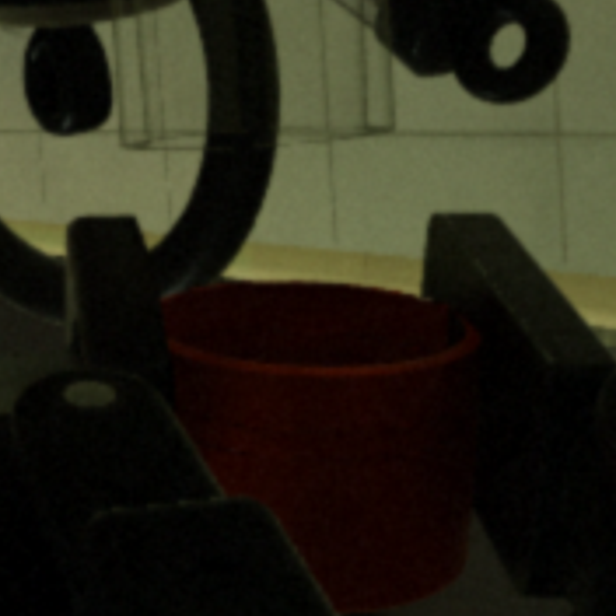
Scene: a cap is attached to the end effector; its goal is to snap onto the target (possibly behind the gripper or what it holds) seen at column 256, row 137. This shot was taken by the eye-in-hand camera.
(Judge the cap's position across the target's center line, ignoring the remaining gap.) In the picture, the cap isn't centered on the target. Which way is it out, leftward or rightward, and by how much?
Rightward, 3.6 mm
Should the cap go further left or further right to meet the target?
left
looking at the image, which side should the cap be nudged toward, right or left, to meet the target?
left
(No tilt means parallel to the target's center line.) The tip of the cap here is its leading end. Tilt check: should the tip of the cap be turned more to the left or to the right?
left
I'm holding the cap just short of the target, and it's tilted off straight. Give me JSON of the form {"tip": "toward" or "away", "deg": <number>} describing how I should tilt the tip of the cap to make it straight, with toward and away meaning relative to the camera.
{"tip": "away", "deg": 5.5}
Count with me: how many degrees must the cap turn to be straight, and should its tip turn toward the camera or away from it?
5.5 degrees, away from the camera.
